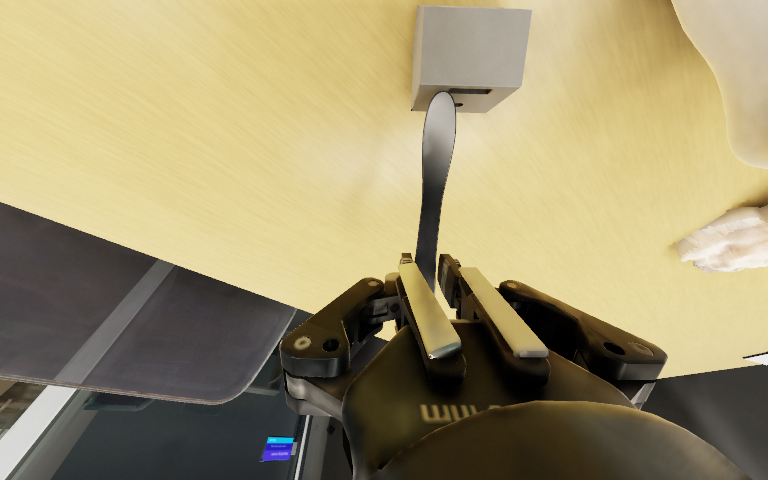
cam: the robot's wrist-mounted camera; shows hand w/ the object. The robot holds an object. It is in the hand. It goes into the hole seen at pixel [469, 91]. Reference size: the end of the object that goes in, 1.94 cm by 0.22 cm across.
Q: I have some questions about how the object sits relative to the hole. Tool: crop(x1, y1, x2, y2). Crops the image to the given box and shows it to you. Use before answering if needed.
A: crop(360, 40, 520, 200)
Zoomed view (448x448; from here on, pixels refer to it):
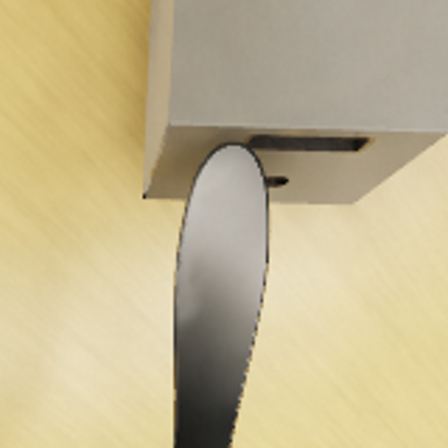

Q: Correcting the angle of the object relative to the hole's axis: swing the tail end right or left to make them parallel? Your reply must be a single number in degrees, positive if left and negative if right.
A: -2

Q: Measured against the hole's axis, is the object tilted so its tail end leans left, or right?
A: left

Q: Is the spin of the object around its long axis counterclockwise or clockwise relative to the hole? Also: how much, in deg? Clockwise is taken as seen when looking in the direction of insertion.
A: 1° clockwise

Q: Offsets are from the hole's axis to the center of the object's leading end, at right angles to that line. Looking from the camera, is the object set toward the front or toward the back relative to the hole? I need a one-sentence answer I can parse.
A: It is set toward the front.

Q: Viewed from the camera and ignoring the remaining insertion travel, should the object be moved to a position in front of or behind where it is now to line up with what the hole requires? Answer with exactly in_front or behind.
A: behind

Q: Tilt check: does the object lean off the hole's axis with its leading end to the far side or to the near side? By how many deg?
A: 7° to the near side

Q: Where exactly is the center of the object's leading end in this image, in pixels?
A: (233, 142)

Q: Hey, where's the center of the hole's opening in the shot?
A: (306, 143)

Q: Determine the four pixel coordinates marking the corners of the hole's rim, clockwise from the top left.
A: (252, 135), (372, 138), (357, 152), (243, 149)

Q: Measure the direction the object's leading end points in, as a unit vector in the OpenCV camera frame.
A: [0.04, -0.94, -0.33]

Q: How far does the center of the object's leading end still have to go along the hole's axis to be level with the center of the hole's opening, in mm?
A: 1 mm

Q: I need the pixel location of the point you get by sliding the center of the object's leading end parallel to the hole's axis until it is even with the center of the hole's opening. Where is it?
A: (234, 135)
